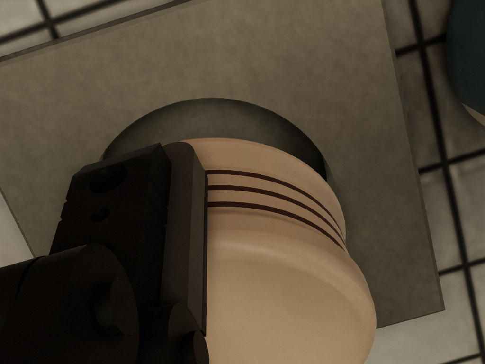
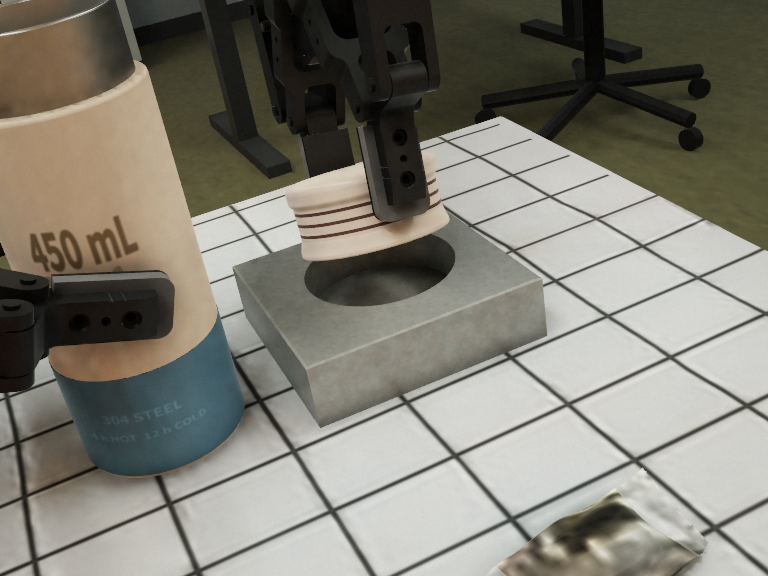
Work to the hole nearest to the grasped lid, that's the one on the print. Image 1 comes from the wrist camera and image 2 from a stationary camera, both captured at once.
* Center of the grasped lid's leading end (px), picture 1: (210, 247)
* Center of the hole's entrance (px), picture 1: (213, 223)
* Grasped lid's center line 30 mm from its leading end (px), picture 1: (217, 357)
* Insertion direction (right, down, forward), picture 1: [-0.04, -0.37, 0.93]
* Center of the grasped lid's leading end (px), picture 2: (376, 238)
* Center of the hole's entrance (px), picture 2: (379, 265)
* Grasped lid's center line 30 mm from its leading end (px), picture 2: (358, 170)
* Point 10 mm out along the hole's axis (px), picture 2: (375, 245)
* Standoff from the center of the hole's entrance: 13.0 mm
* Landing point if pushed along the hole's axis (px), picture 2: (380, 265)
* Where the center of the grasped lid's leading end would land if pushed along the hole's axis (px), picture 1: (210, 224)

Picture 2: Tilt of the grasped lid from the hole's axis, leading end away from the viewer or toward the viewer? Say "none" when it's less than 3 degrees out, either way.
Toward

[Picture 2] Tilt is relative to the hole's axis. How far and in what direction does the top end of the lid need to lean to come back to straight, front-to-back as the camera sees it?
18° toward the camera

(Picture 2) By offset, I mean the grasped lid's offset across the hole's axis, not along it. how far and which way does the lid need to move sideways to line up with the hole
0.7 mm left

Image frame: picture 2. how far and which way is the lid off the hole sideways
0.7 mm right

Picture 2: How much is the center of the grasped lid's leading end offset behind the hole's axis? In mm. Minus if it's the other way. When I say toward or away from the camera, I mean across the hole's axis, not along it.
0.3

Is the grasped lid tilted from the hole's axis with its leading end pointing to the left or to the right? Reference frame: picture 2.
Right

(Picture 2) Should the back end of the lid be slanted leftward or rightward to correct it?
It should be slanted rightward.

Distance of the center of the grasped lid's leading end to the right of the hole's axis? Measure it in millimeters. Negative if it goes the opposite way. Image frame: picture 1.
-0.7

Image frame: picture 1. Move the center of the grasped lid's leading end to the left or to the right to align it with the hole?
Right

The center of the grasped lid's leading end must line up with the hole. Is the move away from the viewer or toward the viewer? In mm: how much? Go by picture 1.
Toward, 0.3 mm
